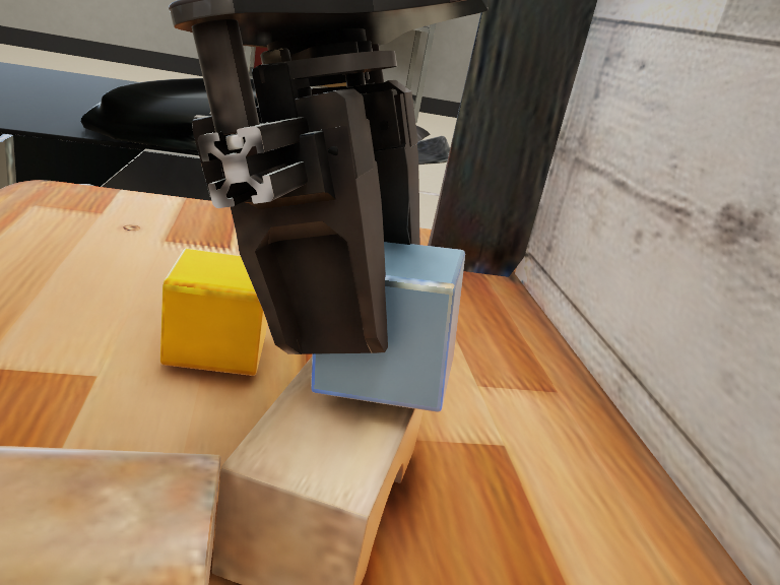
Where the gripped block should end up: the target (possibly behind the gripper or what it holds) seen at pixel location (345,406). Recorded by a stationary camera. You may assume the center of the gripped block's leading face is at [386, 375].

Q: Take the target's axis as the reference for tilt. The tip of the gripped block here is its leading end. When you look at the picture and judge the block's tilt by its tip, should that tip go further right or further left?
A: The tip should go further left.

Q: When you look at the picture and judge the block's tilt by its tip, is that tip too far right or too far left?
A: The tip is too far right.
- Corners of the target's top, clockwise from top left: [329, 333], [435, 364], [369, 518], [219, 466]
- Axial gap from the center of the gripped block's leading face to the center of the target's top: 4 mm
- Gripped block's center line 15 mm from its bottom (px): [391, 317]

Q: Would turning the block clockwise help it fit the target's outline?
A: Yes.

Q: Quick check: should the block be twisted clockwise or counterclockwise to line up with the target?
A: clockwise
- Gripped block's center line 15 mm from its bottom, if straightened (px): [398, 320]
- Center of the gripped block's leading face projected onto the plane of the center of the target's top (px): [384, 389]

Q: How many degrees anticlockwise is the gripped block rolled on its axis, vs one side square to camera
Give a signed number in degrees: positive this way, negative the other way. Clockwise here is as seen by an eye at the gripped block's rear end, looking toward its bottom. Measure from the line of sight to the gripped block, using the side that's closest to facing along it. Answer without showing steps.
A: -9

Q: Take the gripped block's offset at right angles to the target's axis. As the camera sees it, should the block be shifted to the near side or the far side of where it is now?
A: the near side

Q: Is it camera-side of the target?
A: No.
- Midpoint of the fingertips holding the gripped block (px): [362, 321]
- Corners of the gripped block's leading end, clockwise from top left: [342, 342], [453, 358], [440, 415], [309, 395]

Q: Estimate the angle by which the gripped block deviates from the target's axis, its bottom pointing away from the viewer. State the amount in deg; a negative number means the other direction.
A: -4

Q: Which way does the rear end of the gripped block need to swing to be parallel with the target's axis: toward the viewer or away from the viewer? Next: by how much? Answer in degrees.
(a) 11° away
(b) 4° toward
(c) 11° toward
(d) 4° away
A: b
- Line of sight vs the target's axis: 55°
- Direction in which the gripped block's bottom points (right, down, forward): [-0.07, 0.94, 0.34]
